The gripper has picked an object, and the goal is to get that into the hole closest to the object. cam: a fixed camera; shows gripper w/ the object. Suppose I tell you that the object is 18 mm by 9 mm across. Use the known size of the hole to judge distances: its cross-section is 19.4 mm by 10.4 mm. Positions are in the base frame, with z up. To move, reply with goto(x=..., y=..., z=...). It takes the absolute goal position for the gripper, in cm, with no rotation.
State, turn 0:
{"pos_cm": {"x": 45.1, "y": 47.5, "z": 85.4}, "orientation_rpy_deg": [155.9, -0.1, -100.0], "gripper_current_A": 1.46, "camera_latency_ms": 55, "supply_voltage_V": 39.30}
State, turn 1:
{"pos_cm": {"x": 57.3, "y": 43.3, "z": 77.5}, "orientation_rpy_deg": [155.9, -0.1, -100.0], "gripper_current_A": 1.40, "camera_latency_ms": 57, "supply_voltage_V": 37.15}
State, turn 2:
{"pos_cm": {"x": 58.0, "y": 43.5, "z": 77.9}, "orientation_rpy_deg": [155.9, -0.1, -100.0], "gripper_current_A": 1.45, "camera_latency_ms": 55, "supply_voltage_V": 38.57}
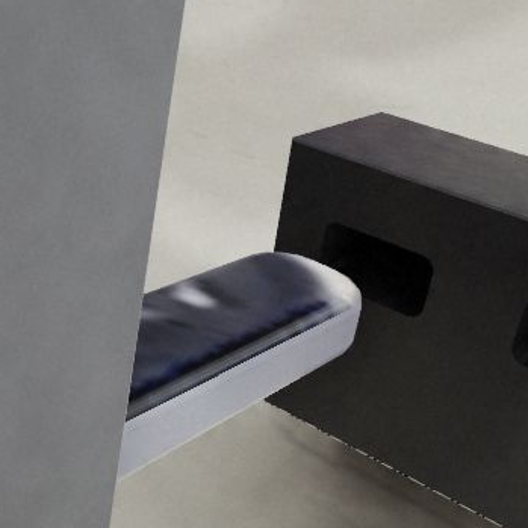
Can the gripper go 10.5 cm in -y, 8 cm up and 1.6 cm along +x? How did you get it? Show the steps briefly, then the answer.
Now at {"x": 58.0, "y": 43.5, "z": 77.9}
Move by {"x": 1.6, "y": -10.5, "z": 8.0}
x: 58.0 + 1.6 = 59.6
y: 43.5 - 10.5 = 33.0
z: 77.9 + 8.0 = 85.9
Answer: goto(x=59.6, y=33.0, z=85.9)
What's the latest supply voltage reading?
38.57 V
